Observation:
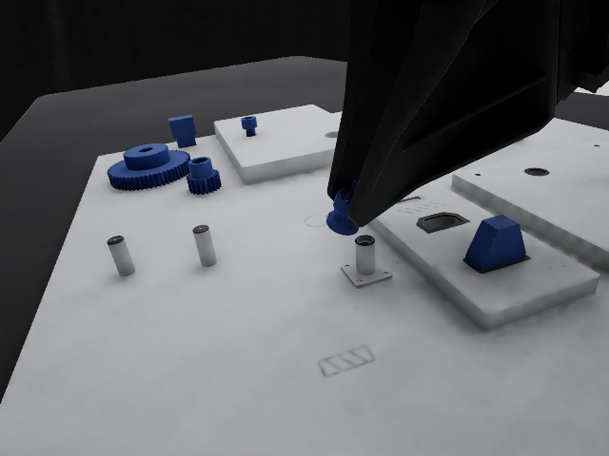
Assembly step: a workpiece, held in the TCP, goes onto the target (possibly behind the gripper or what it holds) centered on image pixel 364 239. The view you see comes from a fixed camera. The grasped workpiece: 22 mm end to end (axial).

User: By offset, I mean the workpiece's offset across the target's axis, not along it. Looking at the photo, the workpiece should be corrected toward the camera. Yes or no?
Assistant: Yes

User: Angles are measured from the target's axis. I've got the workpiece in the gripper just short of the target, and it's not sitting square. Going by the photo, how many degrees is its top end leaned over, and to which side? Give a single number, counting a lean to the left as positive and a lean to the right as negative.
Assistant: -20°

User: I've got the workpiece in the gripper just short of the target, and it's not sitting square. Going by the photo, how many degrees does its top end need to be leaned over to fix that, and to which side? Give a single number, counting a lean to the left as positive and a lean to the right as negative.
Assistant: 20°

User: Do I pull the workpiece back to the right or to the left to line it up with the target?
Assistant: right

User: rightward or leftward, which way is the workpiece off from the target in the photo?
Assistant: leftward

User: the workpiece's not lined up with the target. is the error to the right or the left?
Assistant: to the left

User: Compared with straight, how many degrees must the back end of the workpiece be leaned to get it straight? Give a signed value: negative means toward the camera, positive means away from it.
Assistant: +6°

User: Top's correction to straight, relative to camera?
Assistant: 6° away from the camera.
